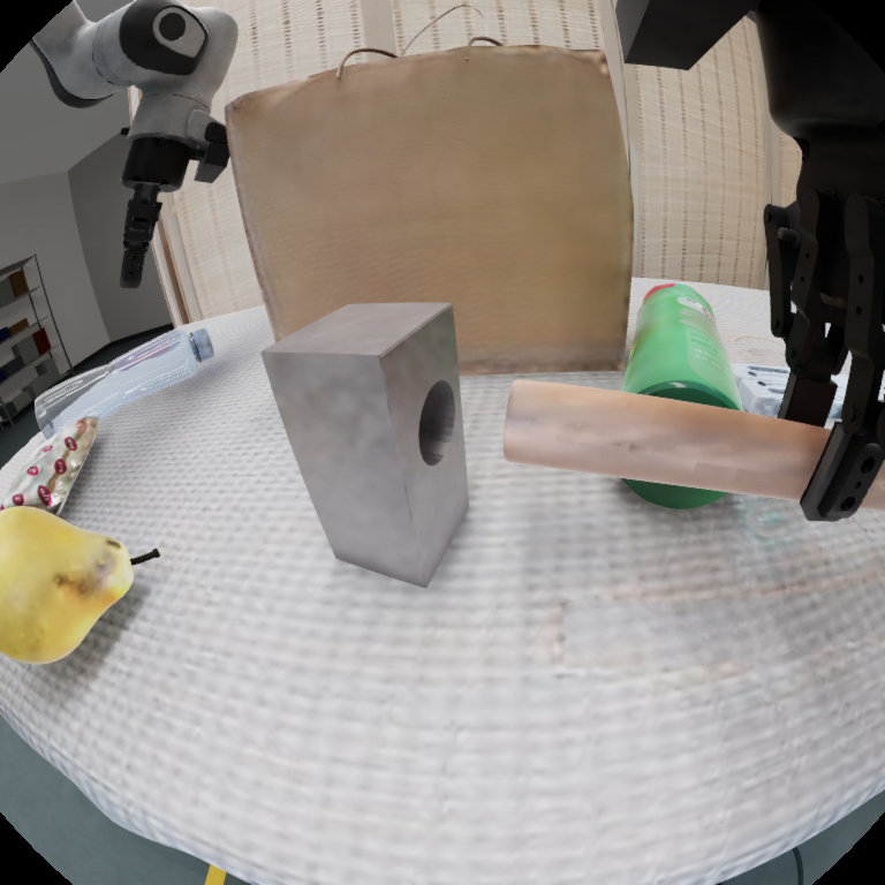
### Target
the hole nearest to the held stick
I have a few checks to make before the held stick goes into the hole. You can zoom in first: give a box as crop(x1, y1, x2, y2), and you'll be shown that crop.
crop(330, 150, 880, 700)
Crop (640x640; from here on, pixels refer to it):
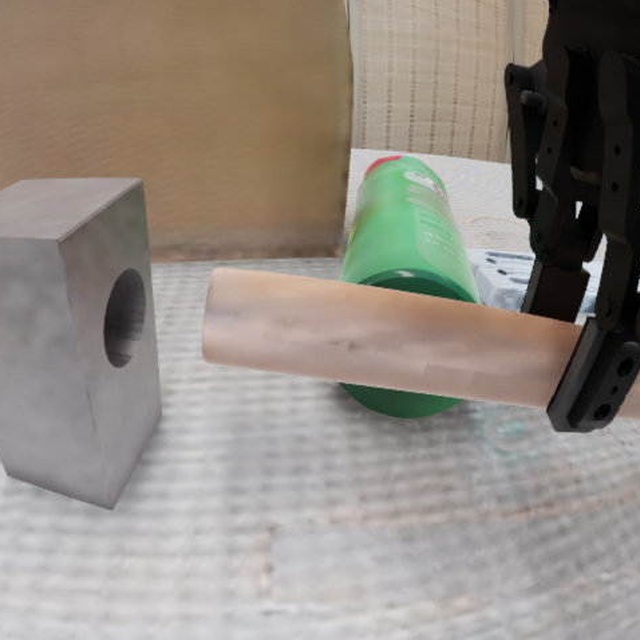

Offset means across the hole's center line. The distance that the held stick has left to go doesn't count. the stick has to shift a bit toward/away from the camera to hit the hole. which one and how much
toward, 8.0 mm

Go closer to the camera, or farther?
Closer.

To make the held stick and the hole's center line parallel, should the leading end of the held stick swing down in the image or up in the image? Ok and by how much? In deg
1° up

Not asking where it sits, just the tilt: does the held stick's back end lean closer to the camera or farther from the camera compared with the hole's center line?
Farther
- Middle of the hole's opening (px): (126, 318)
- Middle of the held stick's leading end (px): (208, 314)
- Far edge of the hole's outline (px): (144, 320)
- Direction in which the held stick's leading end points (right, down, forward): [-0.96, -0.13, 0.26]
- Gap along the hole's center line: 23.1 mm
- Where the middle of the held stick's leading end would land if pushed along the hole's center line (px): (138, 305)
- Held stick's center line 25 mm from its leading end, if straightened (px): (290, 326)
